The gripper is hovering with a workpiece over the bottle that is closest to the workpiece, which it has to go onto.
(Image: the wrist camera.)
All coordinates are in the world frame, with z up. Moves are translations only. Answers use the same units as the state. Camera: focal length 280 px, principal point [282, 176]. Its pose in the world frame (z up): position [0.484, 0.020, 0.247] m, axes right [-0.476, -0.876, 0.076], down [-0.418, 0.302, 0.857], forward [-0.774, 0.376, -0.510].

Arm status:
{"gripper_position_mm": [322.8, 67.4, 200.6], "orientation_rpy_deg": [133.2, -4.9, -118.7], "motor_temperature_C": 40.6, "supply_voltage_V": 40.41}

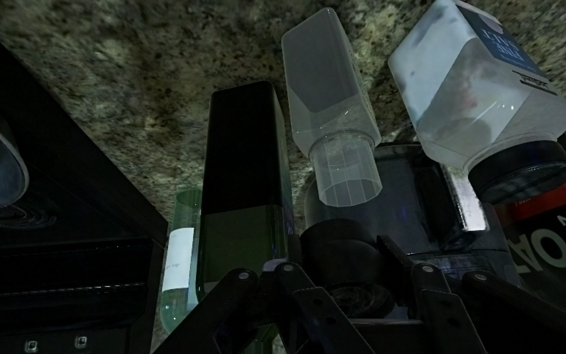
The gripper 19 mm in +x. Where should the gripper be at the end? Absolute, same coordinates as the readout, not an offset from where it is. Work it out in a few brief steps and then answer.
Now at [322.8, 67.4, 200.6]
Move by [19.0, 0.0, 0.0]
x: 322.8 + 19.0 = 341.8
y: 67.4 + 0.0 = 67.4
z: 200.6 + 0.0 = 200.6
Answer: [341.8, 67.4, 200.6]
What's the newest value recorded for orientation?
[133.2, -4.9, -118.7]
